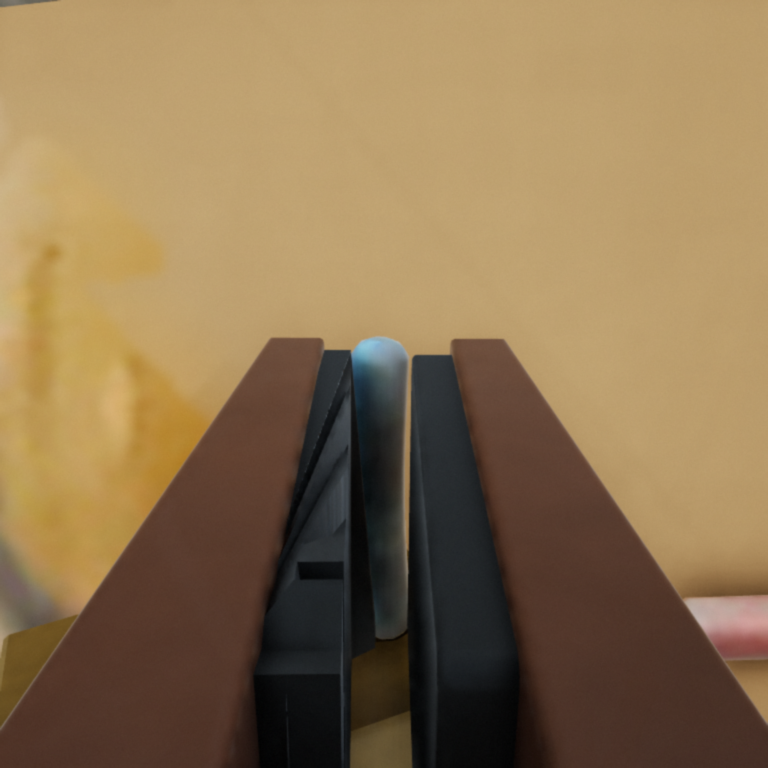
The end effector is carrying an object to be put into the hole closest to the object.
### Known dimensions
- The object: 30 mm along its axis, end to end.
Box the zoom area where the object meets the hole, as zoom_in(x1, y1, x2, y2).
zoom_in(220, 200, 670, 650)
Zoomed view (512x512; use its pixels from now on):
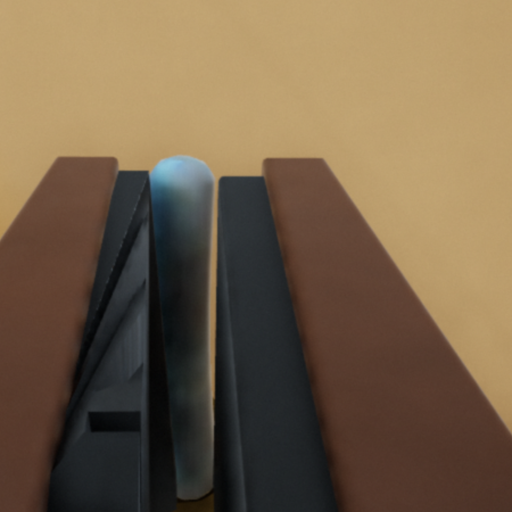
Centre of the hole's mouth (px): (190, 479)
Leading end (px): (189, 489)
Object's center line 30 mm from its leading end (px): (181, 162)
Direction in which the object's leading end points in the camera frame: [0.02, 0.90, 0.44]
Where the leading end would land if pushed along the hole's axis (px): (192, 502)
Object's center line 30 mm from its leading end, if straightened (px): (136, 162)

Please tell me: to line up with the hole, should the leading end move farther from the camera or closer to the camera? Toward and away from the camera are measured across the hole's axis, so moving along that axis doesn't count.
Farther

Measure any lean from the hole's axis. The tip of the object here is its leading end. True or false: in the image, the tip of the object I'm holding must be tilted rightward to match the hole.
True

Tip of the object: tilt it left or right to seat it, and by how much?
Right by 6.0°

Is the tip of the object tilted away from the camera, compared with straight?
Yes

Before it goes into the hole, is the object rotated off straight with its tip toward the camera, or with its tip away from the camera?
It's rotated with its tip away from the camera.
